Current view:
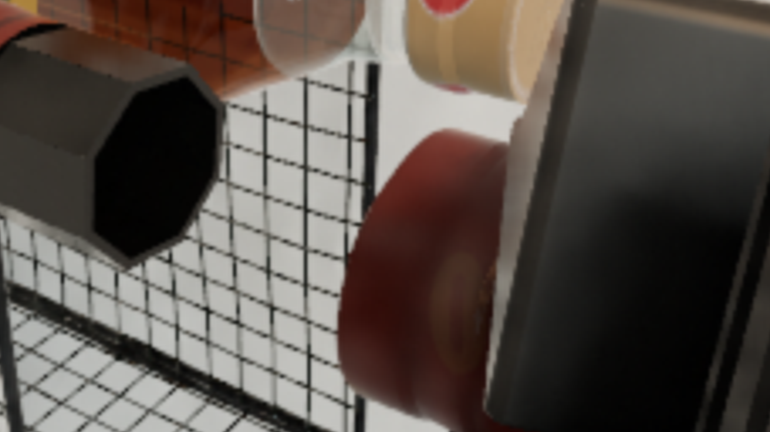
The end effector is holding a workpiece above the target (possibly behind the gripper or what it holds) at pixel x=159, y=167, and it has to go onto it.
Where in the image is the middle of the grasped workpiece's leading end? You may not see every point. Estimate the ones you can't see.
(405, 257)
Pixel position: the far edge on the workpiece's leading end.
(454, 275)
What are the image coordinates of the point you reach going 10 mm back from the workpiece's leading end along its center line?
(483, 286)
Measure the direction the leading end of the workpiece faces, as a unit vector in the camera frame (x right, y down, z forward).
[-0.86, -0.24, 0.44]
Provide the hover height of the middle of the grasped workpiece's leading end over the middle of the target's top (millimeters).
34.7 mm
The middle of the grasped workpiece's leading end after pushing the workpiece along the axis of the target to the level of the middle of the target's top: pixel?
(170, 172)
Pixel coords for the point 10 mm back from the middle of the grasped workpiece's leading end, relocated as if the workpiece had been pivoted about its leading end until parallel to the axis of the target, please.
(483, 286)
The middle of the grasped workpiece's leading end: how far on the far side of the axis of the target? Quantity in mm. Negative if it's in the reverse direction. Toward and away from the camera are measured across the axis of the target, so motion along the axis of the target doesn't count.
+2.4
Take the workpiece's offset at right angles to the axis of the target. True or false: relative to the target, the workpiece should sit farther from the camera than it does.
False
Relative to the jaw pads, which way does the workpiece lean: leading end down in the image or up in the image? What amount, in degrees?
Down, 0.6°
